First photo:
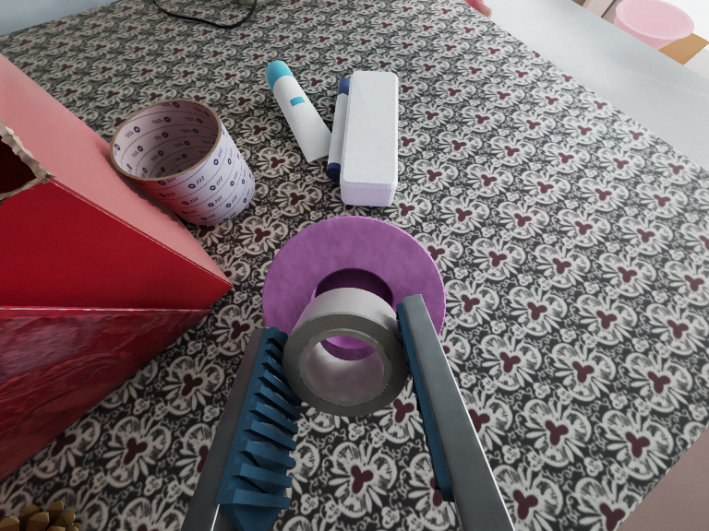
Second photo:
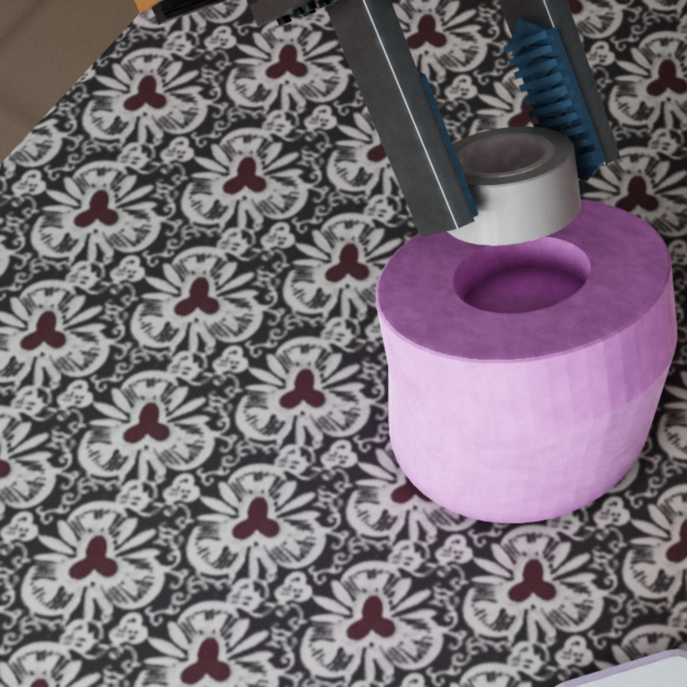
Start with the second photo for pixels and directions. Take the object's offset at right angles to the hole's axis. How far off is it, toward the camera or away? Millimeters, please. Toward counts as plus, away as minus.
-2 mm
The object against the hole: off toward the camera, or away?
away
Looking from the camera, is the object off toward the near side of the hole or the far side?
Far side
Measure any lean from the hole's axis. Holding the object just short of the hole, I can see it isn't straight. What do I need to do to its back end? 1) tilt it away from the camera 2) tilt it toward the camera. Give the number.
2
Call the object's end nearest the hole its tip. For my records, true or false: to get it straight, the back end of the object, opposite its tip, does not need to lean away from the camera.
True
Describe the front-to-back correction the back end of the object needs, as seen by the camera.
Leaning toward the camera
